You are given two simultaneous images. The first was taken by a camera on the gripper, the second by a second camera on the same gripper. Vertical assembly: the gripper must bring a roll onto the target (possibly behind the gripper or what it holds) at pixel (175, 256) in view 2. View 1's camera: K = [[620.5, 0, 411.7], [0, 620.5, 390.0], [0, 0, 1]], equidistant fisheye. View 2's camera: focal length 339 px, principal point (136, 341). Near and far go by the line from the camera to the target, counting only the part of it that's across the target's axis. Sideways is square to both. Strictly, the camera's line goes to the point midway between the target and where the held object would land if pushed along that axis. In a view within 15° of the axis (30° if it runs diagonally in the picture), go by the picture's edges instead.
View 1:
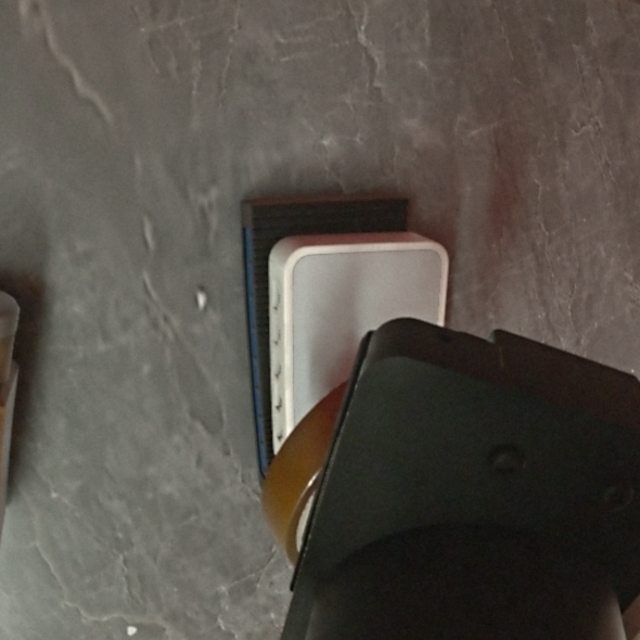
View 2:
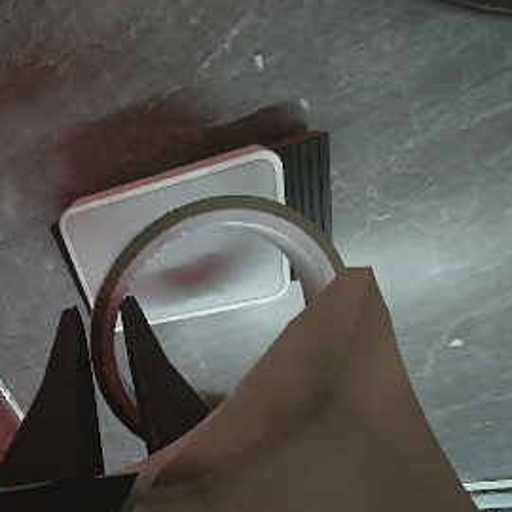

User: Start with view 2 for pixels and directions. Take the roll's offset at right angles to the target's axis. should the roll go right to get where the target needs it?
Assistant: no
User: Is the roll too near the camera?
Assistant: No
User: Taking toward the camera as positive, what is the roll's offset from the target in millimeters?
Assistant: -13 mm
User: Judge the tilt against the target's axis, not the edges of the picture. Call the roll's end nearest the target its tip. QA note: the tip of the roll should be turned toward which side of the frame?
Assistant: Right
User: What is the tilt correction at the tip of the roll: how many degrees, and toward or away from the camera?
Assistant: 16° toward the camera
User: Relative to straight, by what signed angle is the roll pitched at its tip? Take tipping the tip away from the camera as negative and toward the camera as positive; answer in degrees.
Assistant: -16°
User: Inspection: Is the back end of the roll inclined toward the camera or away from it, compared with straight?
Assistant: The back end is inclined 16° toward the camera.
